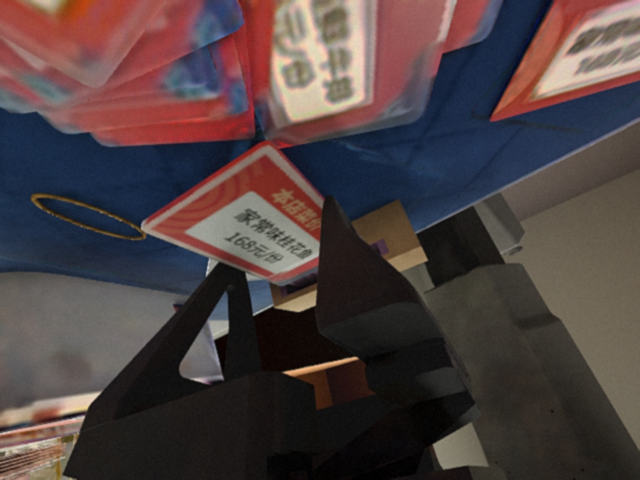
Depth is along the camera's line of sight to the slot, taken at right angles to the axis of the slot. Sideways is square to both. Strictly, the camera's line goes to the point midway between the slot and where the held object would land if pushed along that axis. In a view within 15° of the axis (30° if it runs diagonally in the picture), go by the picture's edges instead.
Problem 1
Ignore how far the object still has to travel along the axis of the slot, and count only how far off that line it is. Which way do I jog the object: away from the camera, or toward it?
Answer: toward
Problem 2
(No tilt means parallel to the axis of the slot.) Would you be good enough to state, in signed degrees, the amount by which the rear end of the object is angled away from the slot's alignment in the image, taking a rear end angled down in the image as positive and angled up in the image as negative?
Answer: -3°
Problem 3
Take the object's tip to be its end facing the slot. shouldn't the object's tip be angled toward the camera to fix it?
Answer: no
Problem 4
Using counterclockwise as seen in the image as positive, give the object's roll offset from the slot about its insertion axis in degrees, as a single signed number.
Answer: 2
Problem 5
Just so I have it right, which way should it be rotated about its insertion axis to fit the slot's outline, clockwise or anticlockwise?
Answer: Clockwise
